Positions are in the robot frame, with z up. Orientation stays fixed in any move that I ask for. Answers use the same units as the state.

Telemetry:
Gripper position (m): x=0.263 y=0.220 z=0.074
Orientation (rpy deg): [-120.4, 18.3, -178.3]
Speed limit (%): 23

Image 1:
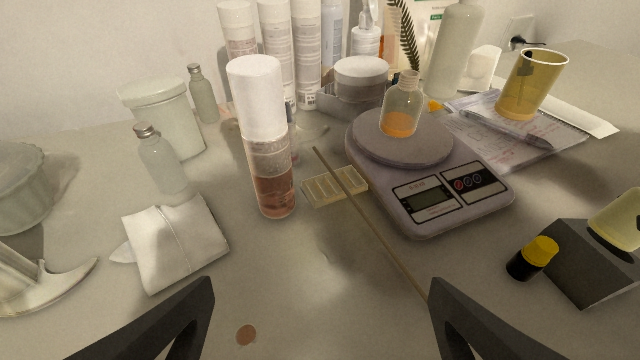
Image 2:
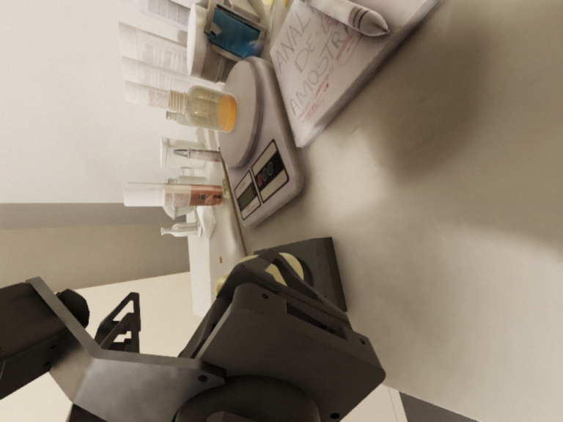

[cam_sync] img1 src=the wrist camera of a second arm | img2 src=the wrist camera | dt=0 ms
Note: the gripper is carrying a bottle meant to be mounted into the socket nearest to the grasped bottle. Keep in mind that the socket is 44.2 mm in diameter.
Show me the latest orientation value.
[-120.4, 18.3, -178.3]

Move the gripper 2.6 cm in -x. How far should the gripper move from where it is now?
x=-0.026 y=0.000 z=0.000
